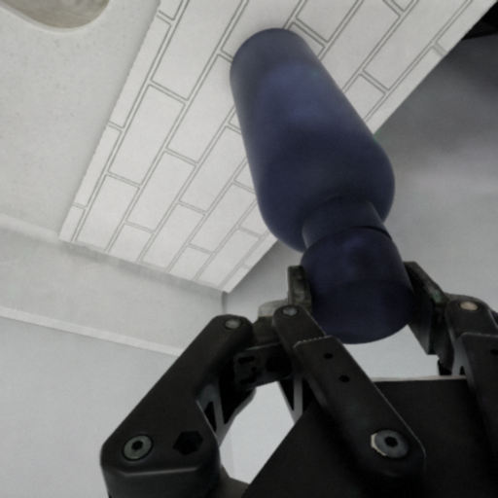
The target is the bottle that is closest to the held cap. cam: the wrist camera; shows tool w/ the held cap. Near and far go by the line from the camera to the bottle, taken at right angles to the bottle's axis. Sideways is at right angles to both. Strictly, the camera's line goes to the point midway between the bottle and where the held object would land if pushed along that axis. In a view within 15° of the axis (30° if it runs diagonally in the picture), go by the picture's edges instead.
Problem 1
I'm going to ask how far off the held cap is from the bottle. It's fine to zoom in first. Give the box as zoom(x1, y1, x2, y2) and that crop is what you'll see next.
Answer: zoom(240, 170, 390, 320)
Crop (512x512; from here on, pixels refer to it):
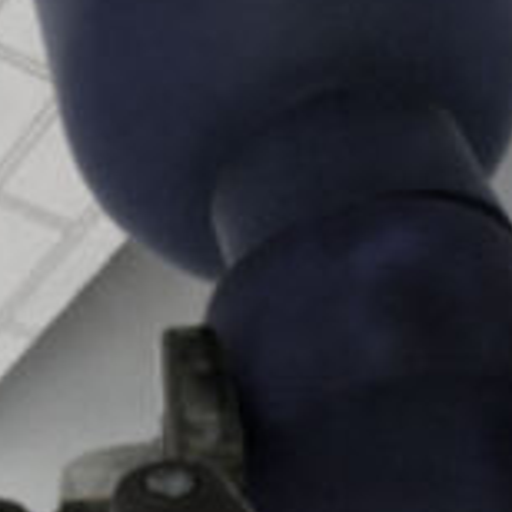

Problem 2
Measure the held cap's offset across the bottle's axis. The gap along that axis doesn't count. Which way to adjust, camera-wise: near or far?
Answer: Far.

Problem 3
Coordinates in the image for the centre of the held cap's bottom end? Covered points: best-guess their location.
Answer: (368, 319)

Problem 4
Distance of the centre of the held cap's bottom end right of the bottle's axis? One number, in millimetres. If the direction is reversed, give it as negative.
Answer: -3.1

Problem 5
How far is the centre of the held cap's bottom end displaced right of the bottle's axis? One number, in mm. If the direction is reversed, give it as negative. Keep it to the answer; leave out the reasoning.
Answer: -3.1

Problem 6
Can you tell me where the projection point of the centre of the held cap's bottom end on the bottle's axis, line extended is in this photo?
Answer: (398, 326)

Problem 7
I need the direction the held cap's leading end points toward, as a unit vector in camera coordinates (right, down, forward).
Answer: [0.02, -0.69, 0.72]

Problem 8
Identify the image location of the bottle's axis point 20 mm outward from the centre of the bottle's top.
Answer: (437, 412)

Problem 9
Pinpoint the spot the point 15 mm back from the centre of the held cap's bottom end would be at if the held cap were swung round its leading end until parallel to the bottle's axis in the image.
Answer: (407, 411)

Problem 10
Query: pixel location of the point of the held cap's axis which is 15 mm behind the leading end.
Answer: (389, 410)

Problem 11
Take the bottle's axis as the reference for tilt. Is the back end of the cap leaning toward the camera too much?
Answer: Yes

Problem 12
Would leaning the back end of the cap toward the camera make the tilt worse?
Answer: Yes

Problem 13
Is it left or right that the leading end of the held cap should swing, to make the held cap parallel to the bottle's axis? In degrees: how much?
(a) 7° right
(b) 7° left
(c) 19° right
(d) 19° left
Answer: b

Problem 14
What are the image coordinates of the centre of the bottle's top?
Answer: (384, 294)
